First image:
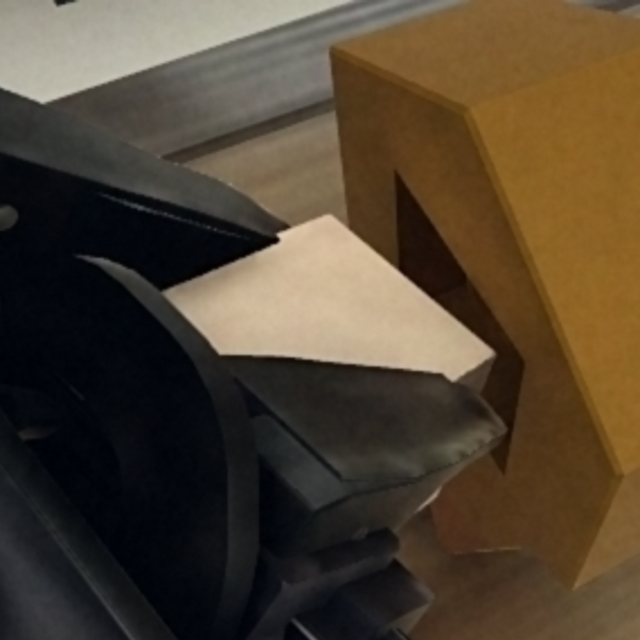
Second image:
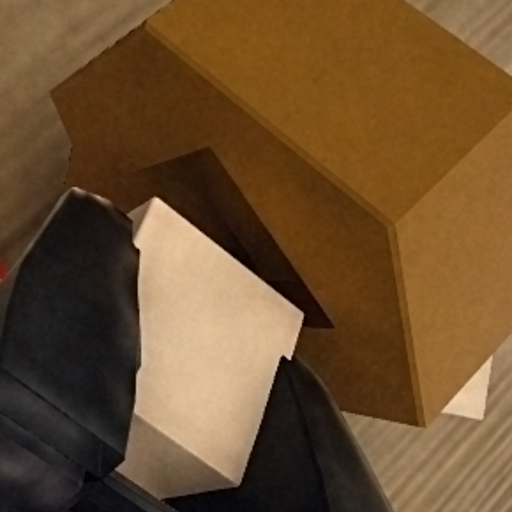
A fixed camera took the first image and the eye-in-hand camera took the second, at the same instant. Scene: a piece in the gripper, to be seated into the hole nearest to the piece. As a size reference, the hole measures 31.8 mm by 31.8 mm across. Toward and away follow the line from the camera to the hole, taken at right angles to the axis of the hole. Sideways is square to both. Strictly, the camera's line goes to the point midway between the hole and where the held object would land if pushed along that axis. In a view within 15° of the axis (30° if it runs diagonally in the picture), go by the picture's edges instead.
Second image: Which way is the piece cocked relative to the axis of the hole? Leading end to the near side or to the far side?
Far side
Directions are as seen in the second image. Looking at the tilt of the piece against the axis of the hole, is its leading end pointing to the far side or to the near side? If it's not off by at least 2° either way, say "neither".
Far side
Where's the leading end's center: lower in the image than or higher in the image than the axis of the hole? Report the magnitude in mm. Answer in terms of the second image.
0.1 mm higher
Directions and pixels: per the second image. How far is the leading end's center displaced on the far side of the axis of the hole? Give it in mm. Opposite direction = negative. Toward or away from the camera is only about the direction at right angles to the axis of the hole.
0.1
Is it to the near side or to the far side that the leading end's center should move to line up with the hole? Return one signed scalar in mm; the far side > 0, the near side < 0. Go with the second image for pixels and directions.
-0.1
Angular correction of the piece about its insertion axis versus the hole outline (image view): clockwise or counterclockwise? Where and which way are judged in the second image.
clockwise
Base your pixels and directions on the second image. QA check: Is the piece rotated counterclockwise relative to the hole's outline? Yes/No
Yes
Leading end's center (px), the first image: (387, 362)
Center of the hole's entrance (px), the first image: (453, 333)
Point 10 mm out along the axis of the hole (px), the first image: (386, 362)
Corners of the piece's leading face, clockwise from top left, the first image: (330, 211), (499, 352), (438, 497), (296, 369)
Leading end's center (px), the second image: (172, 285)
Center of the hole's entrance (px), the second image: (217, 246)
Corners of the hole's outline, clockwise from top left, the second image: (118, 176), (209, 146), (336, 329), (223, 322)
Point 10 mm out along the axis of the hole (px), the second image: (172, 286)
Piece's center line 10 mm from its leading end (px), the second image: (150, 338)
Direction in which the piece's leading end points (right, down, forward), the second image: [0.38, -0.75, 0.54]
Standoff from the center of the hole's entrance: 9.8 mm
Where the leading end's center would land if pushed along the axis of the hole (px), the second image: (217, 245)
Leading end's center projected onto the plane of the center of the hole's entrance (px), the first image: (453, 333)
